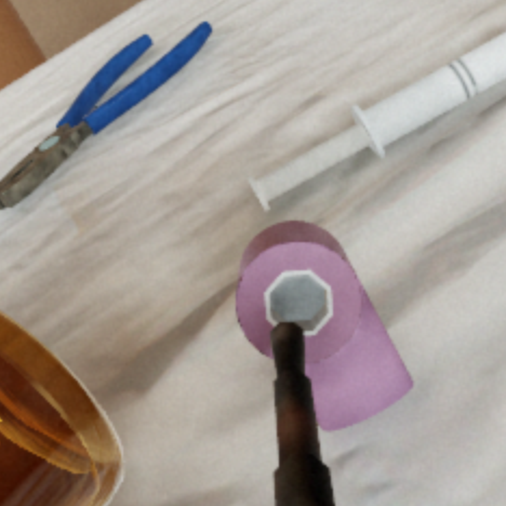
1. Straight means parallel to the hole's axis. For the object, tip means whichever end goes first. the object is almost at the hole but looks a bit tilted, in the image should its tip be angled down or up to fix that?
its tip should be angled down.
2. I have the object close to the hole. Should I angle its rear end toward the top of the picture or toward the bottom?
Top
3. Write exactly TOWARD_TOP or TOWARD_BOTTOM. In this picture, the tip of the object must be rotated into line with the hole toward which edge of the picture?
TOWARD_BOTTOM
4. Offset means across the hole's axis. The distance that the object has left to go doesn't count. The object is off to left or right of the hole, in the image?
Left
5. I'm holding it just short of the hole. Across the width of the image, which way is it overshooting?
To the left.
